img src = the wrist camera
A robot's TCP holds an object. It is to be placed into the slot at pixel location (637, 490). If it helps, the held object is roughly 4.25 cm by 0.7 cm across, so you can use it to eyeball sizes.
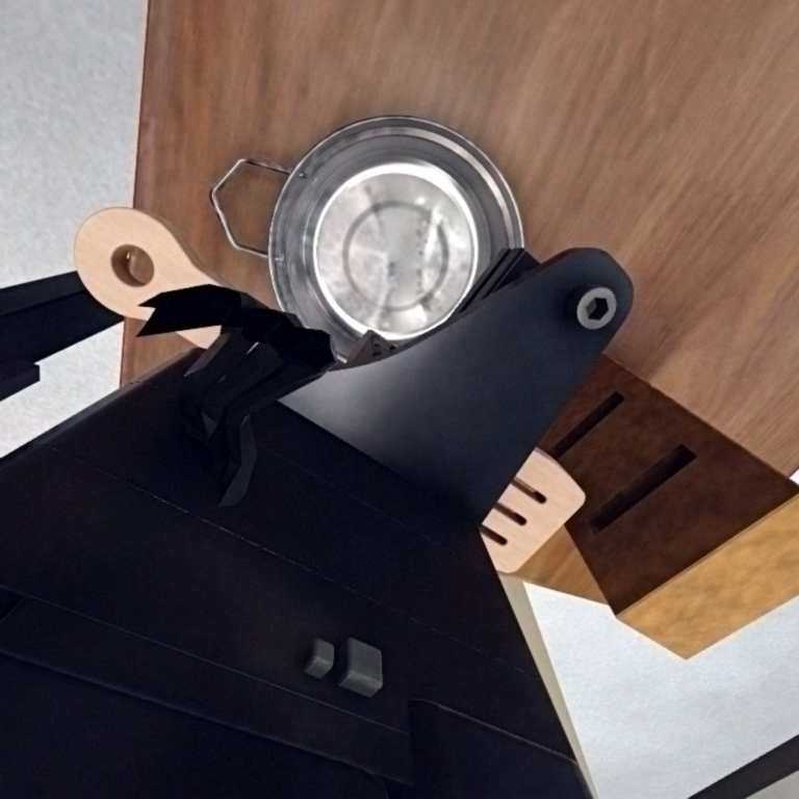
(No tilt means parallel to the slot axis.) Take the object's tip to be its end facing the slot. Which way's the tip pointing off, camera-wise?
Toward the camera.
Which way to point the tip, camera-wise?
Away from the camera.
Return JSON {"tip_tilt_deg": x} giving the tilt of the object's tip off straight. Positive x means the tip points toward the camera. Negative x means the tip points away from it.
{"tip_tilt_deg": 1.6}
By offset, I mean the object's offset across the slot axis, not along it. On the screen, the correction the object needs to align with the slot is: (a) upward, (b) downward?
(a) upward
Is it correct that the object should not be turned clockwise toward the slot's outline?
No
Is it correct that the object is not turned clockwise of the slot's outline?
Yes
